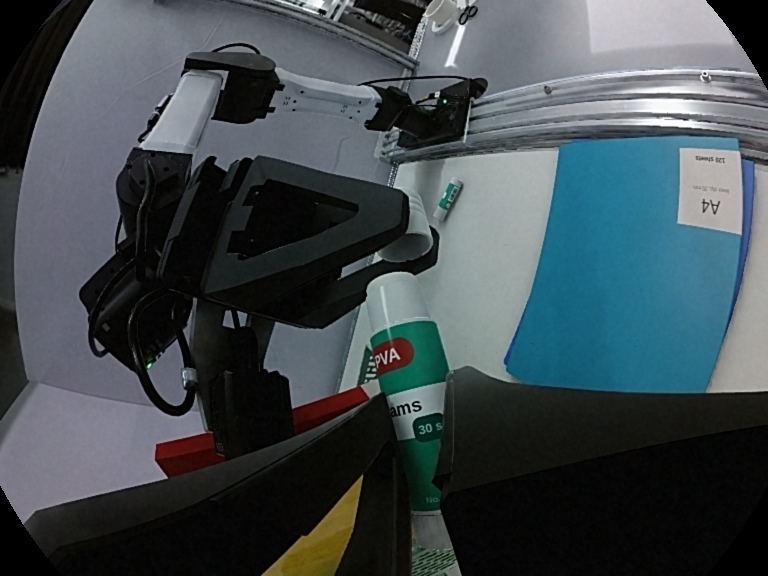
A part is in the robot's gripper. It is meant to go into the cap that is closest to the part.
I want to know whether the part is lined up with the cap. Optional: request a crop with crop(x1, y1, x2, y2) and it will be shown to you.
crop(210, 200, 550, 540)
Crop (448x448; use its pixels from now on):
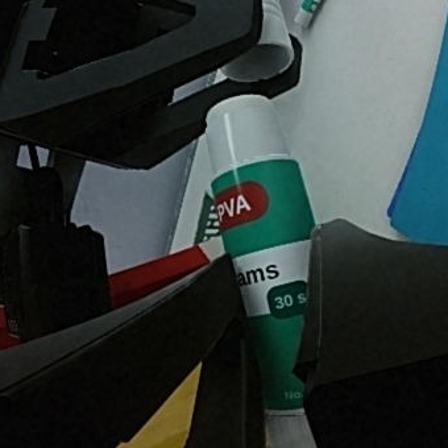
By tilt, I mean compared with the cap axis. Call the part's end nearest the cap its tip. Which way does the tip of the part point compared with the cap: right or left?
Left
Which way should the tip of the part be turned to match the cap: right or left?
Right
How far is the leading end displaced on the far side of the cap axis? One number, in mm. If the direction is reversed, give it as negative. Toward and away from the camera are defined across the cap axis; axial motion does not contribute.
-6.1
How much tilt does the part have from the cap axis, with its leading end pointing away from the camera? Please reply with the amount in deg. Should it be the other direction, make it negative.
1
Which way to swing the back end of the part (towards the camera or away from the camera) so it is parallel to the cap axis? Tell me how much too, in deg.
Away, 1°
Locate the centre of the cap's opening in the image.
(257, 63)
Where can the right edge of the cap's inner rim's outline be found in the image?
(290, 56)
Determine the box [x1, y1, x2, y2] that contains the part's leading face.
[205, 92, 271, 126]
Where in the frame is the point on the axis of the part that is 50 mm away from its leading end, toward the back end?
(292, 331)
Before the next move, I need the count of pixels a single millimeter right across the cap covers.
3.8
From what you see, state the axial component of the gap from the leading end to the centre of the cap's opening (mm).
15.1 mm
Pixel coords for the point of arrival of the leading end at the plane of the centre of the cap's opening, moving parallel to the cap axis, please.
(229, 56)
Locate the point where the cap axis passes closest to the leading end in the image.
(268, 115)
